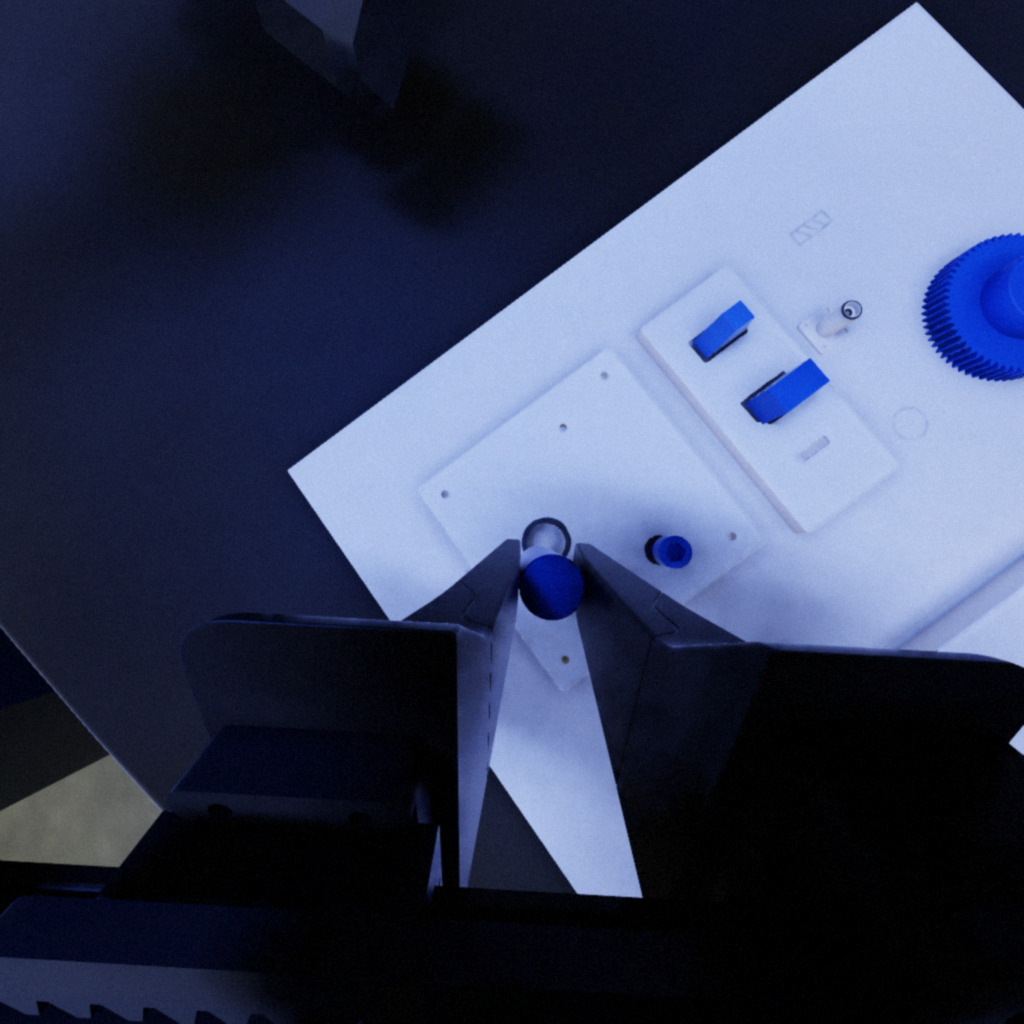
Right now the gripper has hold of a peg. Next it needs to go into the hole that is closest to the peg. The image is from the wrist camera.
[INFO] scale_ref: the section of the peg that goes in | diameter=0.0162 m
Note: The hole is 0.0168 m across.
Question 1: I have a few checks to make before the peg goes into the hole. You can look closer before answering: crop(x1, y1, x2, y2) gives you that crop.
crop(450, 500, 580, 630)
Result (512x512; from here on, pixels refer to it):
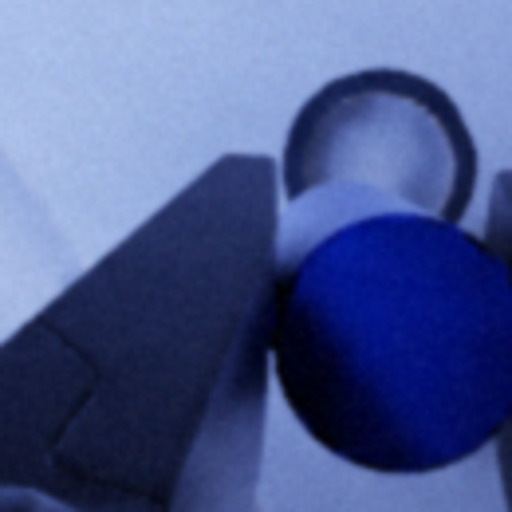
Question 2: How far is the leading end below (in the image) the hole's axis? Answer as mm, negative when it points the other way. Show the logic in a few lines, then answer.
Leading end at [347, 265], hole at [378, 167]
Gap along the axis ≈ 25.3 mm
Pushed straight in, it lands at [343, 246]
Its miss has a component of 79.4 px down in the image
Scale that way ≈ 8.93 px/mm
Offset = 79.4 / 8.93 = 8.9 mm
=> 8.9
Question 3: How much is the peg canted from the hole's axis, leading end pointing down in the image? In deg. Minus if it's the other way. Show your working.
Leading end at [347, 265]
30 mm back along its center line: [374, 303]
If it were straight, that would be at [353, 297]
The difference has a component of 5.9 px down in the image
At about 13.39 px/mm, that's 5.9 / 13.39 = 0.4 mm
Its rear end leans asin(0.4 / 30) = 1° that way, so its leading end points up in the image
=> -1
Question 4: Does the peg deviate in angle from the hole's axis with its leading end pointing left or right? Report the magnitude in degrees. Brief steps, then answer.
Leading end at [347, 265]
30 mm back along its center line: [374, 303]
If it were straight, that would be at [353, 297]
The difference has a component of 20.6 px right
At about 13.31 px/mm, that's 20.6 / 13.31 = 1.5 mm
Its rear end leans asin(1.5 / 30) = 3° that way, so its leading end points left
=> 3° left
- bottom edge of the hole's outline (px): [379, 244]
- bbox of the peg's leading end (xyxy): [263, 180, 431, 349]
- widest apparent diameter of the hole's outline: 154 px
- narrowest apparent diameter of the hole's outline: 149 px
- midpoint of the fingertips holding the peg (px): [359, 228]
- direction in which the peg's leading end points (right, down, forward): [0.00, 0.05, 1.00]
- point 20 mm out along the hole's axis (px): [386, 170]
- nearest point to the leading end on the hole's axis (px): [388, 171]
